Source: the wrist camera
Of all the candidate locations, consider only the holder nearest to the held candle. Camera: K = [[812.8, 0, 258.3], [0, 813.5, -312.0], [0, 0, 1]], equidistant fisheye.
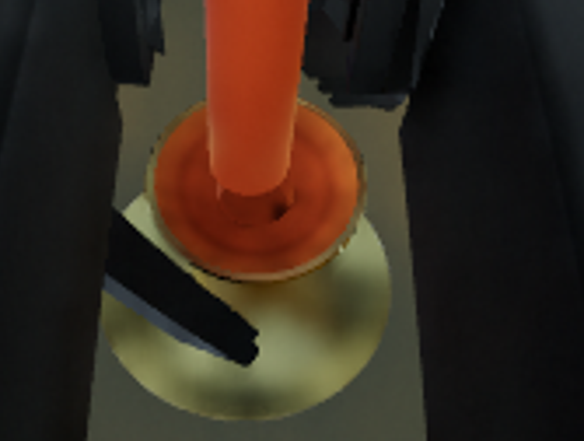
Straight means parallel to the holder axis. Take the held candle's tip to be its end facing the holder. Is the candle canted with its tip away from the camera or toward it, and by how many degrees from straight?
Tip toward the camera, 3.5°

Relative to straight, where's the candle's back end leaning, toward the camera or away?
It's leaning away from the camera.
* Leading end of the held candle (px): (249,164)
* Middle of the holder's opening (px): (256,180)
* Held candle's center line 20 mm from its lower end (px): (252,97)
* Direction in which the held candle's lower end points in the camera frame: [-0.03, 0.87, 0.50]
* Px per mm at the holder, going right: 6.4
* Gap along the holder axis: 8.4 mm
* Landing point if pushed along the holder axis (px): (247,184)
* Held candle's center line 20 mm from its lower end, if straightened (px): (254,105)
